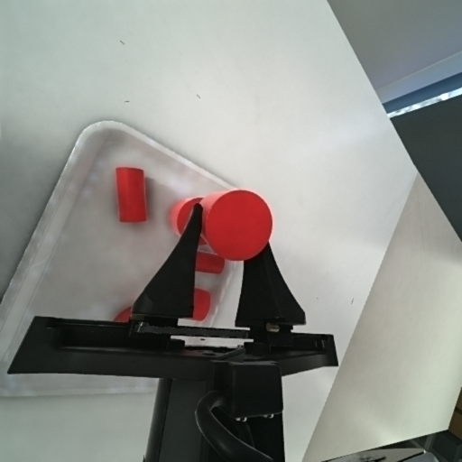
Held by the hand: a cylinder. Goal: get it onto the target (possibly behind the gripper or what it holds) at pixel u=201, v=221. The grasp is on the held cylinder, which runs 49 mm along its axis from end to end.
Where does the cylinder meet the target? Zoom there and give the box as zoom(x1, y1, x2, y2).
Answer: zoom(130, 140, 260, 270)
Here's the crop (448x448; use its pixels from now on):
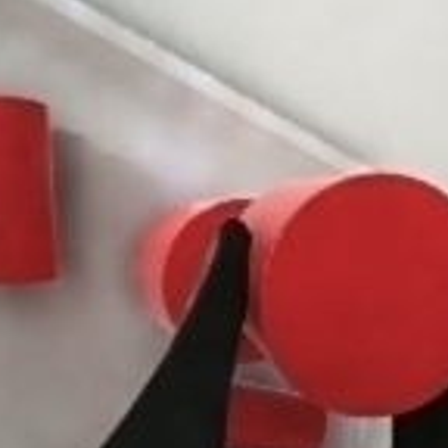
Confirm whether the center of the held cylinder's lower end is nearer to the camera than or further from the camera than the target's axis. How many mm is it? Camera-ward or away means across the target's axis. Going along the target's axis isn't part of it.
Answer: 9.5 mm further
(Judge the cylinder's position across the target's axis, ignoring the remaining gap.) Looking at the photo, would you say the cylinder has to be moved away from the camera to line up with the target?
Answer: No
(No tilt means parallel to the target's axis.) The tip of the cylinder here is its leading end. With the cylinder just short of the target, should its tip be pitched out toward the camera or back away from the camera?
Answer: Out toward the camera
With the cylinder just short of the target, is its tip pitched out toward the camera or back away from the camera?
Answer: Back away from the camera
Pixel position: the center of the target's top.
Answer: [246, 282]
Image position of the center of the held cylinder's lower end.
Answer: [312, 271]
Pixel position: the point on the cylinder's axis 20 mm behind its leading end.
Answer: [335, 280]
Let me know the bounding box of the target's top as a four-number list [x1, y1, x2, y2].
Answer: [162, 198, 321, 364]
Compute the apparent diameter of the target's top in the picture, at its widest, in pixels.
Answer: 167
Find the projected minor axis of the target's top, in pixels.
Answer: 158
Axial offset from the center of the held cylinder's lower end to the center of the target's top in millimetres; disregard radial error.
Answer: Can't tell exactly at this size: probably 9 to 28 mm. A closer look would help.
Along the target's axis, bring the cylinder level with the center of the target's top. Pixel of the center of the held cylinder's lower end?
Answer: [283, 266]
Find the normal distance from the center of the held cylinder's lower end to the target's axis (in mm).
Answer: 11.5
